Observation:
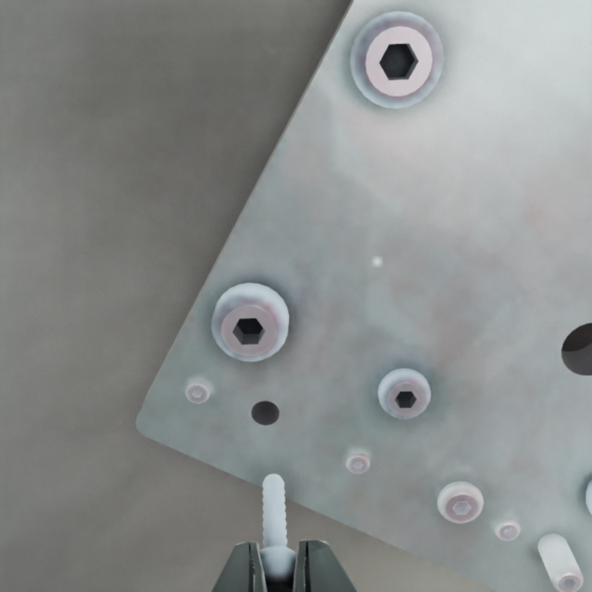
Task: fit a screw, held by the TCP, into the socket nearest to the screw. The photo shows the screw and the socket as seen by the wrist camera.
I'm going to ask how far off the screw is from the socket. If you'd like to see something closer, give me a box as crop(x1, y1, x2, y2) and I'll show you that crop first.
crop(160, 332, 420, 592)
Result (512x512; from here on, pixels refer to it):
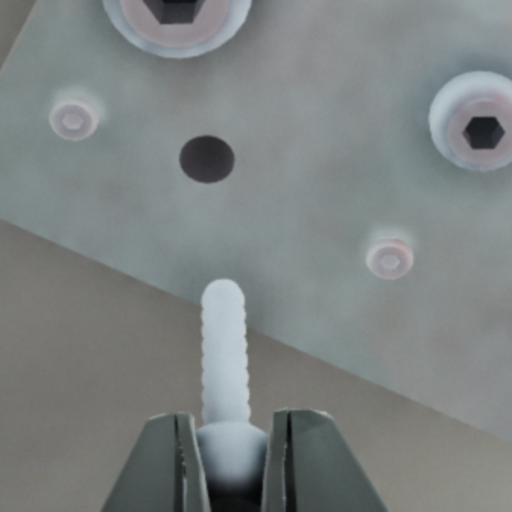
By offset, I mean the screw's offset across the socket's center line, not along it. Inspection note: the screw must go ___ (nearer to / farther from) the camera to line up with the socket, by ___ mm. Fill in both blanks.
Nearer to, 7.2 mm
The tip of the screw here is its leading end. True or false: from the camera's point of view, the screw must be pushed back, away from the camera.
False
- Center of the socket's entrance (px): [207, 159]
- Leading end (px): [222, 293]
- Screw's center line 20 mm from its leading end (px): [227, 469]
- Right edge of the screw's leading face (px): [244, 295]
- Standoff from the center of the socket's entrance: 9.3 mm
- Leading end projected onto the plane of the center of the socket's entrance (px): [228, 229]
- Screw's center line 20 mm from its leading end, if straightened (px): [207, 470]
